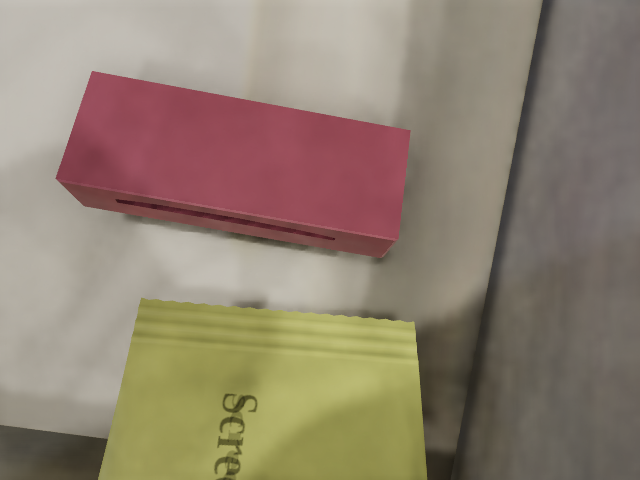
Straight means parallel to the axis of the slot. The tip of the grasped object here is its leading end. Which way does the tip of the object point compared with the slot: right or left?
Left
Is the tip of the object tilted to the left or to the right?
The tip is tilted to the left.
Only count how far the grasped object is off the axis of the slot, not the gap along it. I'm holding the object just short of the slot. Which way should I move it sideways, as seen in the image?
Left.
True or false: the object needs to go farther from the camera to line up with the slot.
True
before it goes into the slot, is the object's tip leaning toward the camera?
no
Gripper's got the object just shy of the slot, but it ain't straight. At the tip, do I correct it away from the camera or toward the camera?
Toward
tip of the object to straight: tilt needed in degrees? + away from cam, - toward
-12°
